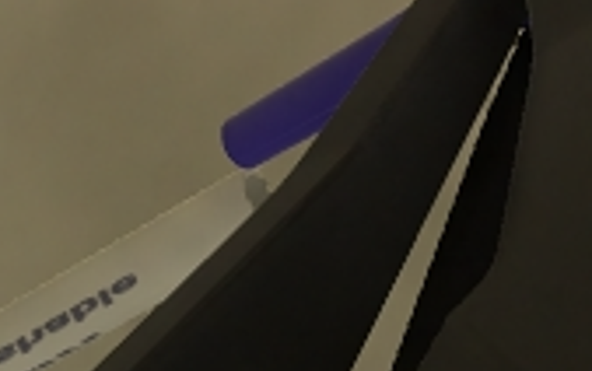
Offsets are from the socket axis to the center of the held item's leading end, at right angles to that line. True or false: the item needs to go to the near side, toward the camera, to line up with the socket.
False
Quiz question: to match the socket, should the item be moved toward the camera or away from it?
Away from it
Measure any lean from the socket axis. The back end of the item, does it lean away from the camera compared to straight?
No
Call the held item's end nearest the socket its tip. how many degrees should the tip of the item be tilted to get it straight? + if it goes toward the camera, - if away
+26°
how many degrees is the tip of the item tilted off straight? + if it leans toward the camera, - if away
-26°
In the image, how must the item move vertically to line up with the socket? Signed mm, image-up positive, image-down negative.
-6 mm
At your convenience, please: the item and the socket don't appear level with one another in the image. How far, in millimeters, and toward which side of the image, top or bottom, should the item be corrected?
Toward the bottom, 6 mm
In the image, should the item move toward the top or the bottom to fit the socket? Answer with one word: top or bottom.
bottom
